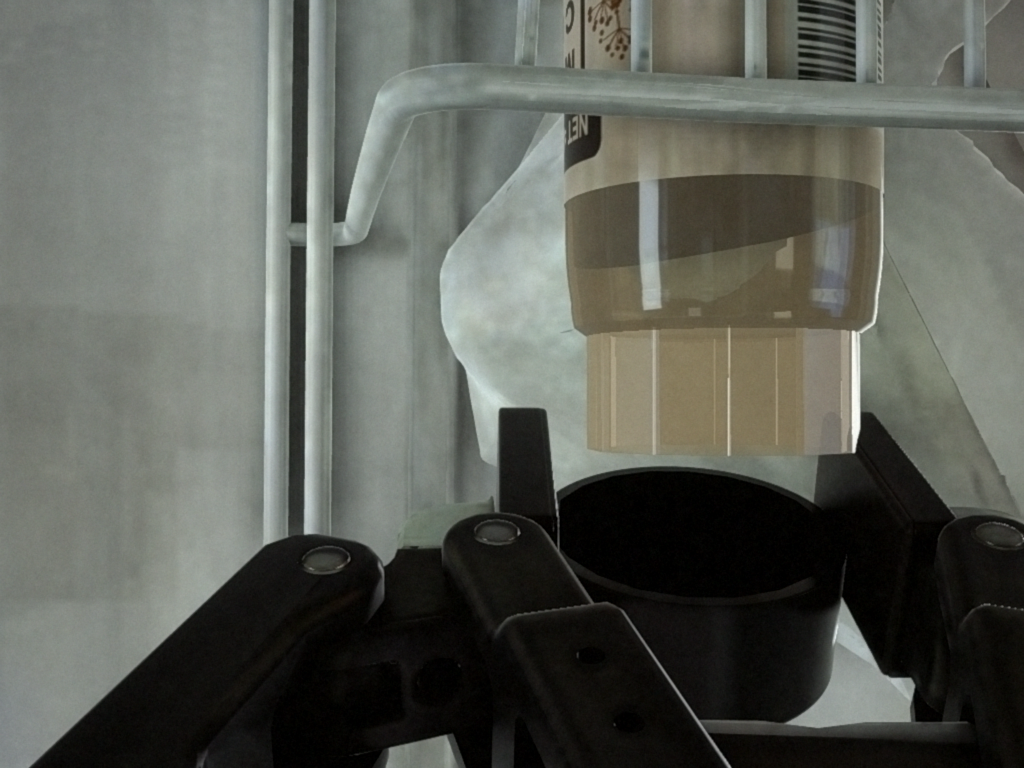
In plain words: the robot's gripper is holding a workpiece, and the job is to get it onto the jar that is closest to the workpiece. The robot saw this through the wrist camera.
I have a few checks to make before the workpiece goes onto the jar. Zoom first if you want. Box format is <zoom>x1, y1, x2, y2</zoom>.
<zoom>464, 208, 1024, 768</zoom>
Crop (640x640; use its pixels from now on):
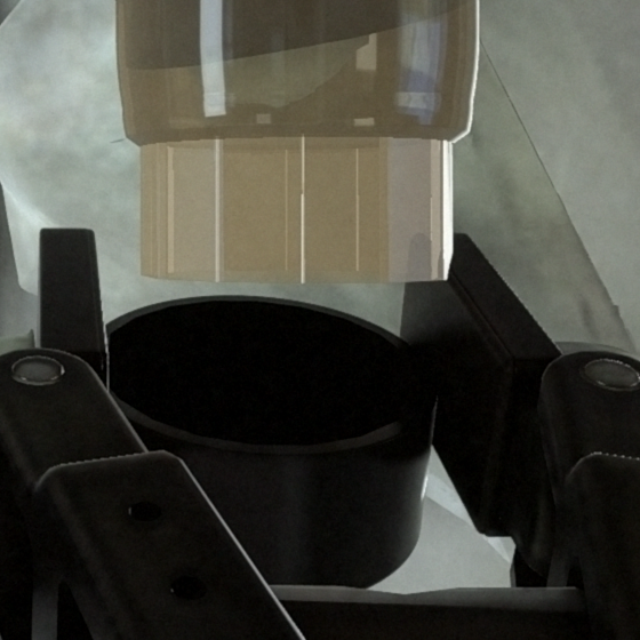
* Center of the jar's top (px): (293, 277)
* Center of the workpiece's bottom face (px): (256, 364)
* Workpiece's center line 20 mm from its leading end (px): (246, 503)
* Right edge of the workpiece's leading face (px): (437, 379)
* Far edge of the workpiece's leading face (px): (262, 295)
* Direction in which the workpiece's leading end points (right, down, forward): [0.01, -0.94, -0.34]
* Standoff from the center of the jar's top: 10.9 mm
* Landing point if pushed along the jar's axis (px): (256, 277)
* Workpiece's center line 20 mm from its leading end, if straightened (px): (254, 525)

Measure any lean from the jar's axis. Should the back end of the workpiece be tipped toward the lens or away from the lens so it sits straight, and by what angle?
Toward the lens, 20°

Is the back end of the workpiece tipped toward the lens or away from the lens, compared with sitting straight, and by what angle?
Away from the lens, 20°

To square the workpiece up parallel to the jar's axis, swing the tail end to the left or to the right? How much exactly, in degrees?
Right, 3 degrees

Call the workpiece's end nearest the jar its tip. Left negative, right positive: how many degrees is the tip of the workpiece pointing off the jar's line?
3°
